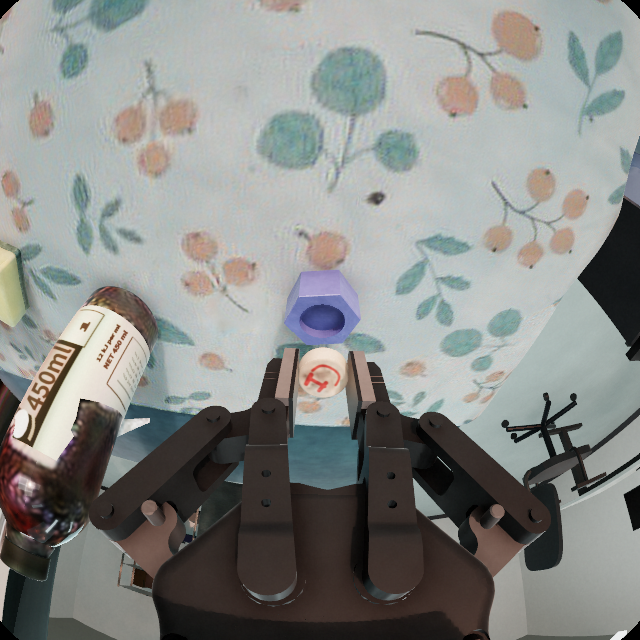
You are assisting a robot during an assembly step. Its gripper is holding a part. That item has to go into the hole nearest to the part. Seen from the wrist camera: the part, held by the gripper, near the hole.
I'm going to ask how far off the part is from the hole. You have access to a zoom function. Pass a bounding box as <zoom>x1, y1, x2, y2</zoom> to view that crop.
<zoom>260, 270, 390, 400</zoom>
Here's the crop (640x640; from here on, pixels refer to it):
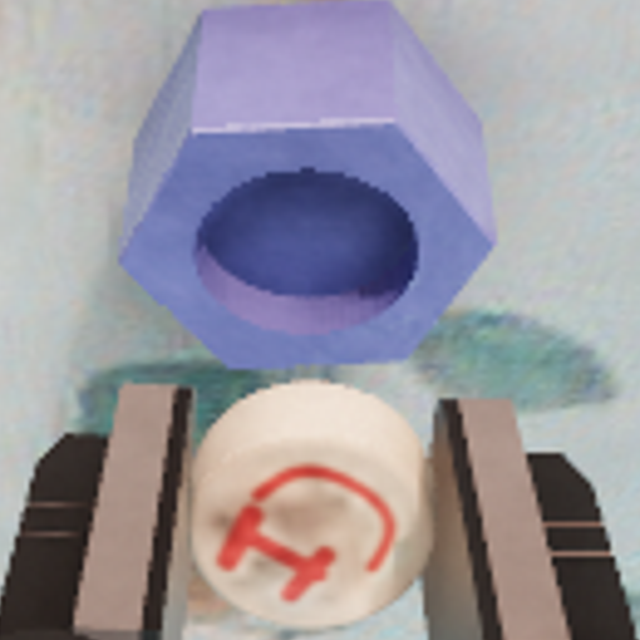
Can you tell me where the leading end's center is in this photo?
(310,478)
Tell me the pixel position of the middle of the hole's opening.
(306,255)
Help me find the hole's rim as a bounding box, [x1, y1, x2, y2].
[194, 170, 418, 333]
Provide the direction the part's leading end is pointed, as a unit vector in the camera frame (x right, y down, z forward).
[0.01, -0.43, 0.90]
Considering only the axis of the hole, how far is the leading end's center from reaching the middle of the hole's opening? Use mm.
31.8 mm
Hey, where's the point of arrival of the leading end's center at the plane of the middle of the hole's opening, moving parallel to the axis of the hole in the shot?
(311,257)
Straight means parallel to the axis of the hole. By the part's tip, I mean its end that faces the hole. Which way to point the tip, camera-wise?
Toward the camera.
